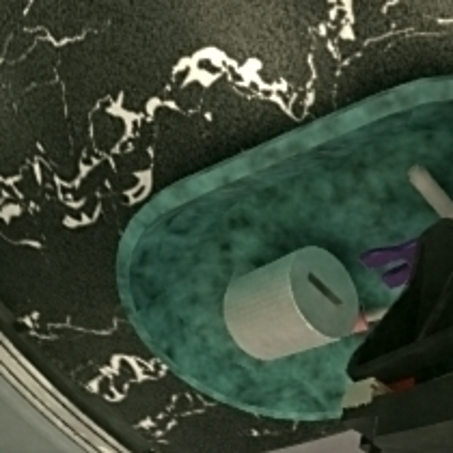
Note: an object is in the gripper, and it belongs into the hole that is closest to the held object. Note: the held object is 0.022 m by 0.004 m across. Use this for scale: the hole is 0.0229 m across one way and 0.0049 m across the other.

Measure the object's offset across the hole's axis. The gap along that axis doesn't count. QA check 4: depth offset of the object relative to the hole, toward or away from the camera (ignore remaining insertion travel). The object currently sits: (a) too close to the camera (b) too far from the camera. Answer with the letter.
b

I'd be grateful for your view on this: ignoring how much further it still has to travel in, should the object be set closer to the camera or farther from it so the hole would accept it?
closer

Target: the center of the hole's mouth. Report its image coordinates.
(326, 291)

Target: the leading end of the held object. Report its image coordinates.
(374, 272)

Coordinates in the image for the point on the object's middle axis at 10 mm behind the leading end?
(394, 264)

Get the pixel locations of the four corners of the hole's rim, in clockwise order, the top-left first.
(309, 270), (345, 303), (342, 311), (306, 278)

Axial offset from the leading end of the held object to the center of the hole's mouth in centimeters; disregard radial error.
2.3 cm

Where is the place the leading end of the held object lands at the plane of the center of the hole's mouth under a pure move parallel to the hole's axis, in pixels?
(335, 288)
